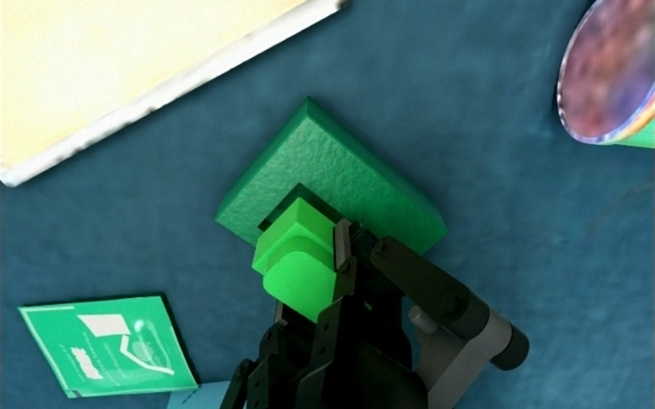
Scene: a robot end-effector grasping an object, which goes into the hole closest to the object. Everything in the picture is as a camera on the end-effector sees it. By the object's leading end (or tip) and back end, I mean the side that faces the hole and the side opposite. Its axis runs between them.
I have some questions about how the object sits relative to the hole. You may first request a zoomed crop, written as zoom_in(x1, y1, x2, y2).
zoom_in(210, 120, 440, 350)
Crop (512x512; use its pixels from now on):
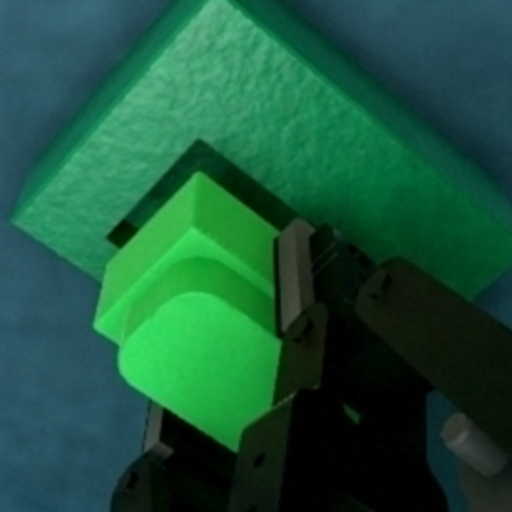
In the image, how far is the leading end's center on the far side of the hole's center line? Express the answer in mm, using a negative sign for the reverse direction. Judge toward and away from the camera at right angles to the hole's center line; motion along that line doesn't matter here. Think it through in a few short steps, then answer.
Leading end at (261, 298), hole at (259, 267)
Gap along the axis ≈ 16.9 mm
Pushed straight in, it lands at (260, 258)
Its miss has a component of 9.8 px to the near side
Scale that way ≈ 3.48 px/mm
Offset = 9.8 / 3.48 = 2.8 mm
Answer: -2.8
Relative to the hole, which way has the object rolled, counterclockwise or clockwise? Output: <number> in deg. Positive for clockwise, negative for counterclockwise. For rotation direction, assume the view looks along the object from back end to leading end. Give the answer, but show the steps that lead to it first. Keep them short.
Across its leading end, its midline runs from (150, 218) to (361, 370)
Matched to the hole, that would run from (149, 219) to (362, 370)
So it's rolled about 1° clockwise
Answer: 1
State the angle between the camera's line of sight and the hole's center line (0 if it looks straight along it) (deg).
33 degrees
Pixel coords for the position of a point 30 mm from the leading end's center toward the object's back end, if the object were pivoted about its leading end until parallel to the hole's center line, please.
(263, 385)
